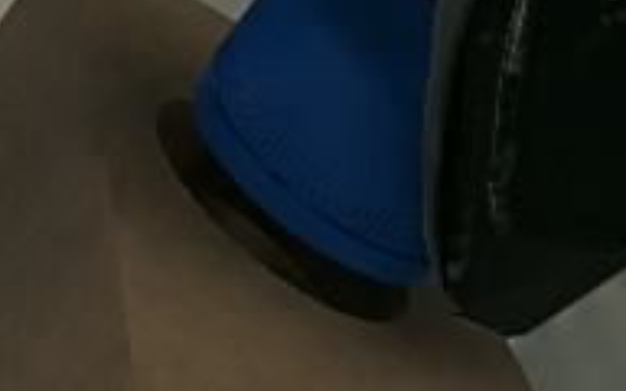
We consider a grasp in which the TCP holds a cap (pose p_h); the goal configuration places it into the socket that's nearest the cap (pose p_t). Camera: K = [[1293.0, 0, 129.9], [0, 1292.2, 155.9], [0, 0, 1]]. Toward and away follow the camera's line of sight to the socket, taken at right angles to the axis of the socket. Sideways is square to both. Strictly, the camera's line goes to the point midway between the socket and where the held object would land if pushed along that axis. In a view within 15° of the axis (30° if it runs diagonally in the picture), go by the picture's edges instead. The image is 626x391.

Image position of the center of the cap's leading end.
(321, 170)
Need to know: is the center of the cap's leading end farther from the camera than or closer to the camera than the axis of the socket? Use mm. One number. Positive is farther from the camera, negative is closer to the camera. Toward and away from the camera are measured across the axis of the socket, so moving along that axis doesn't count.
+0.3
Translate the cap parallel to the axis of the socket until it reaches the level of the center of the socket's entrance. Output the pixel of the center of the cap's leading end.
(289, 207)
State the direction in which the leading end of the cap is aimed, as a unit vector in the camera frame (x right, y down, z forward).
[-0.52, 0.72, 0.46]
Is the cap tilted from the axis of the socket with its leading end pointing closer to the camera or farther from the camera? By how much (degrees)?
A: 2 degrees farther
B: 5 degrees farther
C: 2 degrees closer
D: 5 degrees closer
B
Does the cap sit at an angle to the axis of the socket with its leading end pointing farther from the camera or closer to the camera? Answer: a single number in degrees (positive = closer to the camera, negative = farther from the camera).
-5
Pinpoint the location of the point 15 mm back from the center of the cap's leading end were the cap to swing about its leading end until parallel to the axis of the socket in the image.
(426, 48)
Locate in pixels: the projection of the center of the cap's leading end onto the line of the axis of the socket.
(317, 167)
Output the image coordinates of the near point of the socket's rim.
(245, 250)
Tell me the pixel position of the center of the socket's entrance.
(284, 205)
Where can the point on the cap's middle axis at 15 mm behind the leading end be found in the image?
(421, 48)
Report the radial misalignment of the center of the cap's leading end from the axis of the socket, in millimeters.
0.6 mm
